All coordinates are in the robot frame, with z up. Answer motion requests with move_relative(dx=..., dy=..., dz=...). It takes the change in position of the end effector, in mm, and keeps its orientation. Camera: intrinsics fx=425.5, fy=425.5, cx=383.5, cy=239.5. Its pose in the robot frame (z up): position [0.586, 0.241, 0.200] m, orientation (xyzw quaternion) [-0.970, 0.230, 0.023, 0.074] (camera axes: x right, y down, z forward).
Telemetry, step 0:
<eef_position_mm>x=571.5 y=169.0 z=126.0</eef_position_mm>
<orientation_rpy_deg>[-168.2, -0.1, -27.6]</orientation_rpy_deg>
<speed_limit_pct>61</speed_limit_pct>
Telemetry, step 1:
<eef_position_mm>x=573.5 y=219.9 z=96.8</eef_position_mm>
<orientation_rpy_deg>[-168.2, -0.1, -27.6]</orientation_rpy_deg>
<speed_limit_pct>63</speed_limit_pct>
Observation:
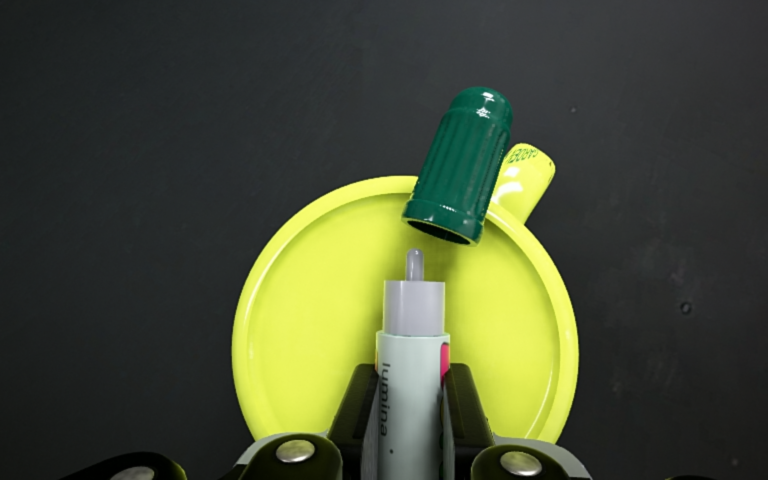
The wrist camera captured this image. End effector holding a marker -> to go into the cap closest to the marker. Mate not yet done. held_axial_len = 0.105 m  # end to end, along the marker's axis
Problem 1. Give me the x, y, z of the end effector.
x=573.5 y=219.9 z=96.8
